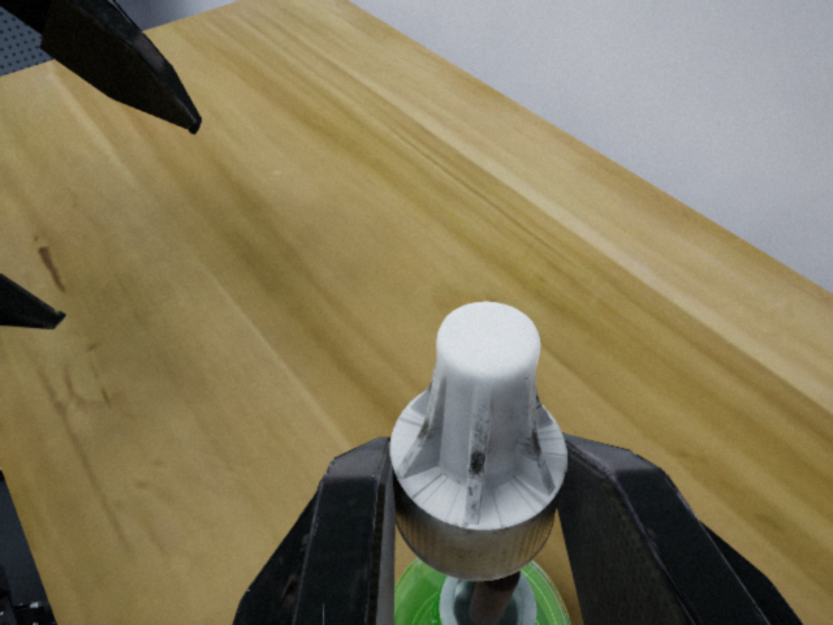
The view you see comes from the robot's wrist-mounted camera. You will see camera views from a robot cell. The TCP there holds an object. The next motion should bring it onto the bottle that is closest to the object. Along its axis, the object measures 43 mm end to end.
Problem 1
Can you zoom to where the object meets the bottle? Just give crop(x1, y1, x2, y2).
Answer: crop(320, 375, 570, 625)
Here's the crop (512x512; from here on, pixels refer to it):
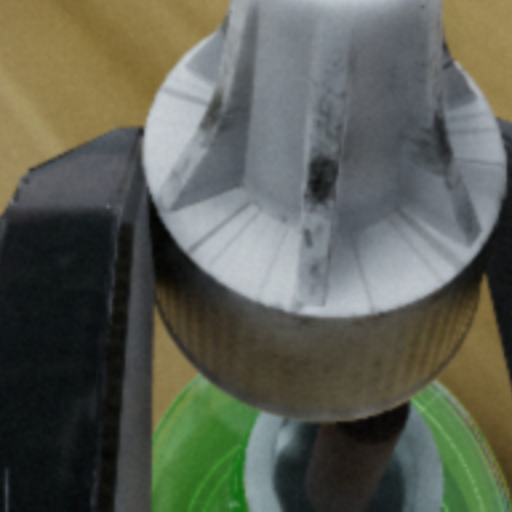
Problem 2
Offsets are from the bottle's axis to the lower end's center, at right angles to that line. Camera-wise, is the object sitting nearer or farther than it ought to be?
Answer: farther
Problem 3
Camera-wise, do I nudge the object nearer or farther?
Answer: nearer
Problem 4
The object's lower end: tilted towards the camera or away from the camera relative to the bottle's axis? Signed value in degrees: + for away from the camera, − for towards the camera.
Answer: -5.9
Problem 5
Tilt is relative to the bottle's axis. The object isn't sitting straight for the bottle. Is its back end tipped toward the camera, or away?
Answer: Away
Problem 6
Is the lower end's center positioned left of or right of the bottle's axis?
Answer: left
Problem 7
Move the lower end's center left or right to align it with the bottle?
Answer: right
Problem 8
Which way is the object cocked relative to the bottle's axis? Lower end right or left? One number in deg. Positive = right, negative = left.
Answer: +3.0
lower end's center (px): (312, 255)
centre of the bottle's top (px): (370, 399)
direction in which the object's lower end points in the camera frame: [0.02, 0.72, 0.70]
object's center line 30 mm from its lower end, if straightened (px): (344, 82)
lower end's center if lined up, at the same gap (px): (379, 374)
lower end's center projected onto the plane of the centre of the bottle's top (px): (306, 284)
